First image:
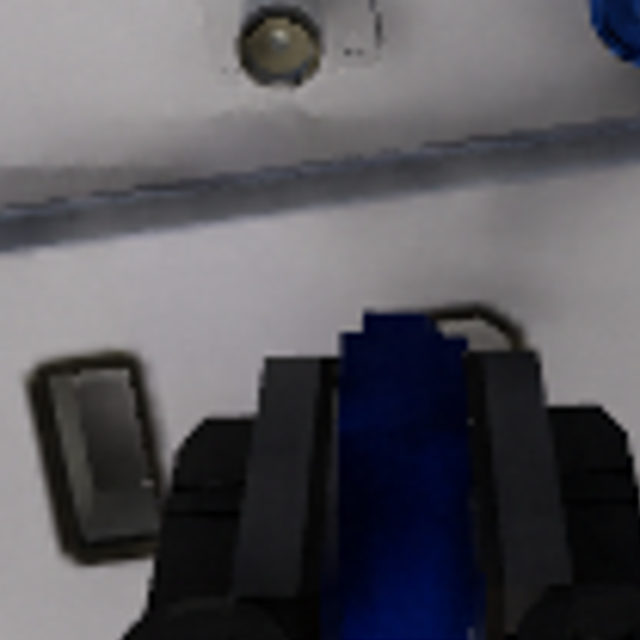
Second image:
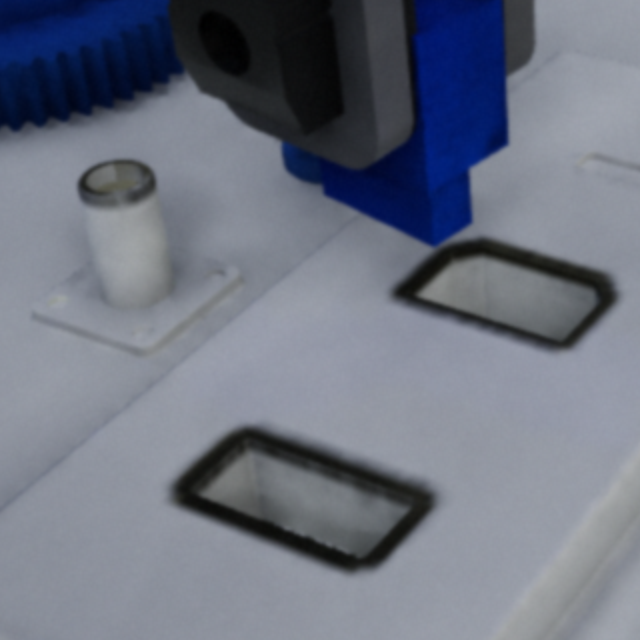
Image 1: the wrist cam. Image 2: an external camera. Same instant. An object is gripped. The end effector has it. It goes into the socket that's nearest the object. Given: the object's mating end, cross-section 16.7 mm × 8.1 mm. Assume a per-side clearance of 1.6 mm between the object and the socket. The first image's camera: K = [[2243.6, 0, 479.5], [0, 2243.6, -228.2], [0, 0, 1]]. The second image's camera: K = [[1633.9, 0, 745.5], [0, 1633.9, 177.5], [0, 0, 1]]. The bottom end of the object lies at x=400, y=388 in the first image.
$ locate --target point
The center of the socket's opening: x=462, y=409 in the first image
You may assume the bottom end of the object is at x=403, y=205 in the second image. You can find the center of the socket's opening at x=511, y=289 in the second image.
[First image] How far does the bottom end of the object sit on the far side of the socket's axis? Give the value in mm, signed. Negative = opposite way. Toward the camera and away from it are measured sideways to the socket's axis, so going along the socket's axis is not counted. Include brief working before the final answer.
The first image: leading end at x=400, y=388, socket at x=462, y=409
The second image: leading end at x=403, y=205, socket at x=511, y=289
Let g be the gap along the axis, d the offset away from the first image's camera, and s the offset to the right in the first image
s ≈ -6.1 mm
In the first image it looks -2.3 mm out along the axis: 0.5 g + 0.86 d + 0.02 s = -2.3
In the second image it looks 9.9 mm out along the axis: 0.81 g - 0.38 d + 0.45 s = 9.9
Solving: g = 11.3 mm, d = -9.1 mm
So: -9.1
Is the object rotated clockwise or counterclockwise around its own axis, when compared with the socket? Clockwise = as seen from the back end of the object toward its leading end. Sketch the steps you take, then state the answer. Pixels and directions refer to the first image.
Across its leading end, its midline runs from x=359, y=388 to x=441, y=389
Matched to the socket, that would run from x=359, y=394 to x=440, y=382
So it's rolled about 10° clockwise
So: Clockwise
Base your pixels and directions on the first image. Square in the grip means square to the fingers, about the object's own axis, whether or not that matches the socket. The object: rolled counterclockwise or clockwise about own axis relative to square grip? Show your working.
Across its leading end, its midline runs from x=359, y=388 to x=441, y=389
Square in the fingers, that would run from x=359, y=390 to x=441, y=387
So it's rolled about 3° clockwise
So: Clockwise
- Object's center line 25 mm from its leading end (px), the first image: x=405, y=538
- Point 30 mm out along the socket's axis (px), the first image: x=472, y=585
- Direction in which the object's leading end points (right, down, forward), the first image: [-0.05, -0.25, 0.97]
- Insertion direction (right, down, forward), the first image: [-0.04, -0.25, 0.97]
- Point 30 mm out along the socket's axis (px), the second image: x=496, y=52
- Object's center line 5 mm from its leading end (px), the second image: x=400, y=165
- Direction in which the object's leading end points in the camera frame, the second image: [-0.03, 0.85, 0.52]
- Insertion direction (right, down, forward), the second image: [-0.03, 0.85, 0.53]
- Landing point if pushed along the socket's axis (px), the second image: x=412, y=289
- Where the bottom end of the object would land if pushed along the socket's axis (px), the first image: x=399, y=331
